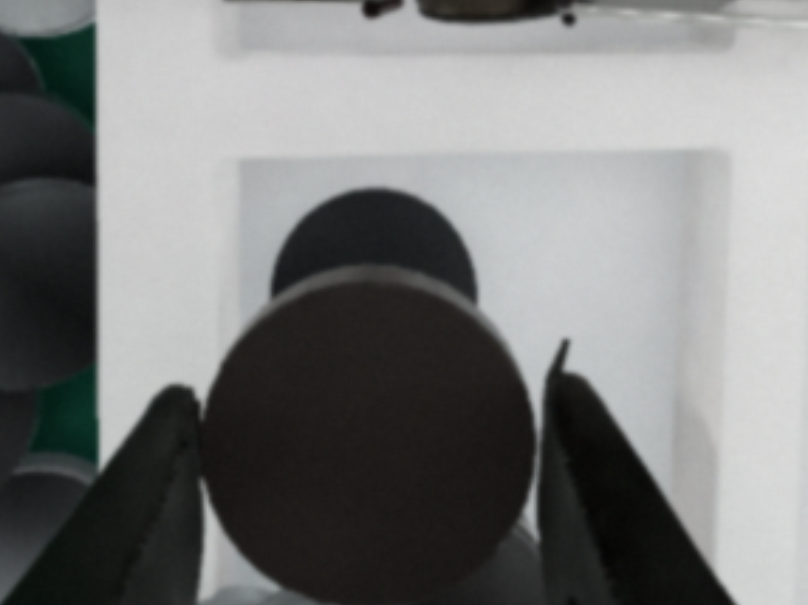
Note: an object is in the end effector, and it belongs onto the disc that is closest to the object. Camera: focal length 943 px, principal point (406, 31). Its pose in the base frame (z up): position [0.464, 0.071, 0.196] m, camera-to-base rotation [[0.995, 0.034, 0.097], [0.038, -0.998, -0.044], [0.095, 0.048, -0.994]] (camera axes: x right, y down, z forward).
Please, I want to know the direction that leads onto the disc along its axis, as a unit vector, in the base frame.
[0.00, 0.00, -1.00]

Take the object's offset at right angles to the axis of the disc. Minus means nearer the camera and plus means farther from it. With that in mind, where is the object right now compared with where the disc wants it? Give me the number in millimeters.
-13.4 mm

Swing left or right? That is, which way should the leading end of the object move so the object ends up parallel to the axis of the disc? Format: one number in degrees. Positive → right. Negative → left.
-5

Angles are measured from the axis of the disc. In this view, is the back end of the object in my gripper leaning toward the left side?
Yes

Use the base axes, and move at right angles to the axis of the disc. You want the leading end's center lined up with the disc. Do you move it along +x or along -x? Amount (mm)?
5.9 mm +x

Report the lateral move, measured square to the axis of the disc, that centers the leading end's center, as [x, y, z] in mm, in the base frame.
[5.9, -12.5, 0.0]

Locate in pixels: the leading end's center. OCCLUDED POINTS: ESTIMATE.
(370, 417)

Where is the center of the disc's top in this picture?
(375, 298)

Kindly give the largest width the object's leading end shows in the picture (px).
311

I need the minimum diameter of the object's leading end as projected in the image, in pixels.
301

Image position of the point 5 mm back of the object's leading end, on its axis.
(369, 439)

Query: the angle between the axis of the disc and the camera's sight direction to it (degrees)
19

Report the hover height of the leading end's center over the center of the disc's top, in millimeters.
76.7

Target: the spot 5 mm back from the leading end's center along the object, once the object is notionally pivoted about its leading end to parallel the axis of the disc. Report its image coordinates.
(373, 439)

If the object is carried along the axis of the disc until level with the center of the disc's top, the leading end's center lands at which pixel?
(347, 233)

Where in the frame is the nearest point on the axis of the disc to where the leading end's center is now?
(419, 528)

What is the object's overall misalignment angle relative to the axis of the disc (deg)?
5
